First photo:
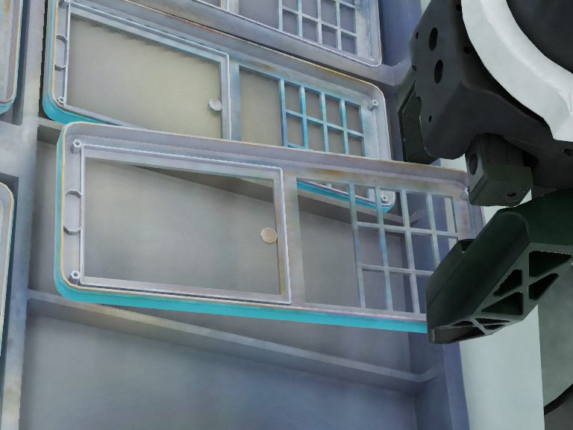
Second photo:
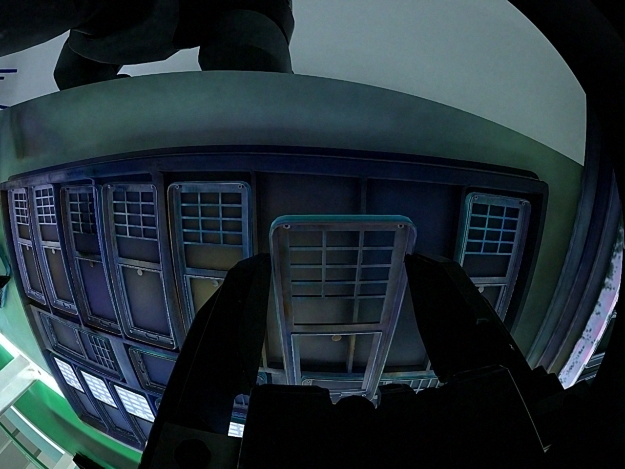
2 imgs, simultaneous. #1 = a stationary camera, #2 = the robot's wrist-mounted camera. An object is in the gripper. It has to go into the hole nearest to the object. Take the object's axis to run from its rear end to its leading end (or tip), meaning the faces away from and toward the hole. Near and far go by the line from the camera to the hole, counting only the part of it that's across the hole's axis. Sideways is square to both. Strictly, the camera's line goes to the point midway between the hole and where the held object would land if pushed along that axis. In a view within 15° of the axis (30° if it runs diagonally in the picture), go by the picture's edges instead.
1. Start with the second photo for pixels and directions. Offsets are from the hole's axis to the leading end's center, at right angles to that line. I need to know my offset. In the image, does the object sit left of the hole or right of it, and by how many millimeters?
Right of it, 17.0 mm

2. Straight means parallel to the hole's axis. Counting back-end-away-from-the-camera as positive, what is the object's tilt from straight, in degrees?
13 degrees

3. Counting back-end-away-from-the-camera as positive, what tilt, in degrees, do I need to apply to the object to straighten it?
-13 degrees

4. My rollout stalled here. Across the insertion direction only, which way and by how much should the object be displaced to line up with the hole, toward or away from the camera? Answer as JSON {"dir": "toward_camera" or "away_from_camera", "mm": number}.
{"dir": "toward_camera", "mm": 7.8}

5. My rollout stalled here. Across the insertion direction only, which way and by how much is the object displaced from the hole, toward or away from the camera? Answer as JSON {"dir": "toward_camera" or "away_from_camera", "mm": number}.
{"dir": "away_from_camera", "mm": 7.8}

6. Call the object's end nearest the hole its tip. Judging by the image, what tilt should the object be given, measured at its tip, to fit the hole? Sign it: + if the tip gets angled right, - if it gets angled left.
3°

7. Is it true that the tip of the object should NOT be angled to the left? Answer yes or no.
yes

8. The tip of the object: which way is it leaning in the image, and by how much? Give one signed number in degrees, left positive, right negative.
3°
